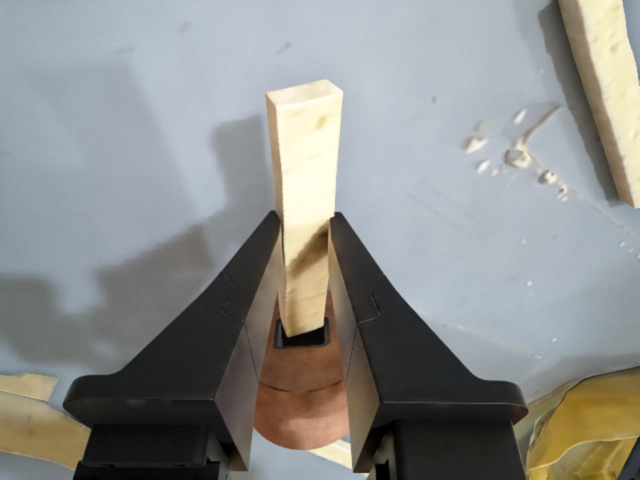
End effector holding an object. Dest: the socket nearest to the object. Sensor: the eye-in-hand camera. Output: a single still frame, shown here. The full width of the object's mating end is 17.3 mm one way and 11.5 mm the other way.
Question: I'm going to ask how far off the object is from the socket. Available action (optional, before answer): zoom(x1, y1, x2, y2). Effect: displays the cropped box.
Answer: zoom(180, 180, 380, 380)
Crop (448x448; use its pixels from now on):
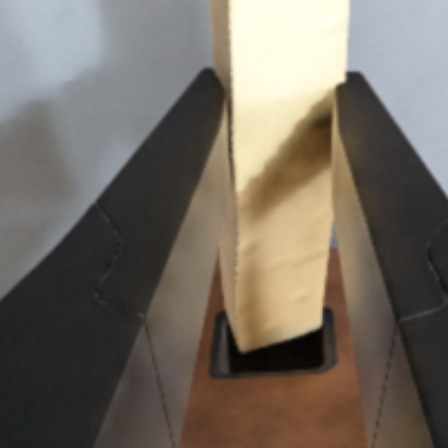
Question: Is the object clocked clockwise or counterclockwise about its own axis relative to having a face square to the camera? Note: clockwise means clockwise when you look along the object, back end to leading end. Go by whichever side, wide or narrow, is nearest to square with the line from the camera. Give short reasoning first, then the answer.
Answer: Across its leading end, its midline runs from (230, 332) to (312, 307)
Square to the camera, that would run from (228, 320) to (315, 318)
So it's rolled about 19° counterclockwise
Answer: counterclockwise
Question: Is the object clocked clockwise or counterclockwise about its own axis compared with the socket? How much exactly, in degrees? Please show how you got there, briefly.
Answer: Across its leading end, its midline runs from (230, 332) to (312, 307)
Matched to the socket, that would run from (228, 320) to (315, 318)
So it's rolled about 18° counterclockwise
Answer: 18° counterclockwise
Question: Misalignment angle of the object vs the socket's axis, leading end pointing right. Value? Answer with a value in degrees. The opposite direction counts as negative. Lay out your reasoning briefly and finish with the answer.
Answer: Leading end at (272, 319)
50 mm back along its center line: (270, 123)
If it were straight, that would be at (260, 92)
The difference has a component of 8.1 px right
At about 6.69 px/mm, that's 8.1 / 6.69 = 1.2 mm
Its back end leans asin(1.2 / 50) = 1° that way, so its leading end points left
Answer: -1
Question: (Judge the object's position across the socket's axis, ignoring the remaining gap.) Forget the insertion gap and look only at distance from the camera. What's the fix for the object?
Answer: Move it toward the camera.
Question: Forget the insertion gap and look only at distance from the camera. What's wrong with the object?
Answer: Too far from the camera.
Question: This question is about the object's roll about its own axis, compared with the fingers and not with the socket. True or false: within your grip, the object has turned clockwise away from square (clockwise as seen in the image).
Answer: False
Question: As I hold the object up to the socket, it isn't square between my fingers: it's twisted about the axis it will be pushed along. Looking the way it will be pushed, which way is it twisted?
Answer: Counterclockwise
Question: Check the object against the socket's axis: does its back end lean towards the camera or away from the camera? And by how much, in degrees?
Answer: 9° towards
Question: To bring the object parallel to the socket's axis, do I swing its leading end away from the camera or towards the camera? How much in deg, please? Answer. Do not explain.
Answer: 9° towards
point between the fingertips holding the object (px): (284, 84)
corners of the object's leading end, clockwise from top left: (221, 307), (301, 284), (323, 332), (240, 358)
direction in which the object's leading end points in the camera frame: [-0.03, 0.71, 0.70]
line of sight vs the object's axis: 35°
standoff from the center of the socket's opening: 5.0 mm
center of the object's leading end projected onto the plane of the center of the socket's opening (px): (273, 338)
